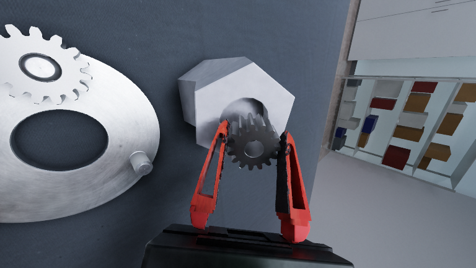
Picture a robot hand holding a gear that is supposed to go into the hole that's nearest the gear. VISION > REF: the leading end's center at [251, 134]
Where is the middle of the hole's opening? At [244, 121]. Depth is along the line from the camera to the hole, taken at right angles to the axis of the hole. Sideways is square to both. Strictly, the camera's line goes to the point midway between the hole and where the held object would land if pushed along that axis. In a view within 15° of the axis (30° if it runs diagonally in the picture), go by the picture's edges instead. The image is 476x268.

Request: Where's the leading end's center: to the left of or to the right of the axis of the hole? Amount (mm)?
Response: right, 0.9 mm
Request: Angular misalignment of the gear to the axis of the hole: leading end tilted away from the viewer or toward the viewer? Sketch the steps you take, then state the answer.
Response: If it were straight, the gear would be seen about 37° from end-on
It's seen about 27° from end-on
Its back end leans 37 - 27 = 10° toward the viewer, so its leading end points away from the viewer
Answer: away
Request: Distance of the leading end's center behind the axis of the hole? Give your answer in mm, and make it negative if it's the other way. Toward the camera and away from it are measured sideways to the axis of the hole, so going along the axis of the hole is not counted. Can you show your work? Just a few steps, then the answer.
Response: Leading end at [251, 134], hole at [244, 121]
Gap along the axis ≈ 4.9 mm
Pushed straight in, it lands at [249, 131]
Its miss has a component of 11.4 px away from the viewer
Scale that way ≈ 0.9 px/mm
Offset = 11.4 / 0.9 = 12.7 mm
Answer: 12.7
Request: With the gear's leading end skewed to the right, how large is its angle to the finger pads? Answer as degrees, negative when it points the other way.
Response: 0
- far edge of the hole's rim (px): [252, 139]
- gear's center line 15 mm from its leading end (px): [252, 142]
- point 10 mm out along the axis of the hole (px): [246, 127]
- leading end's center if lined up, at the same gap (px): [245, 124]
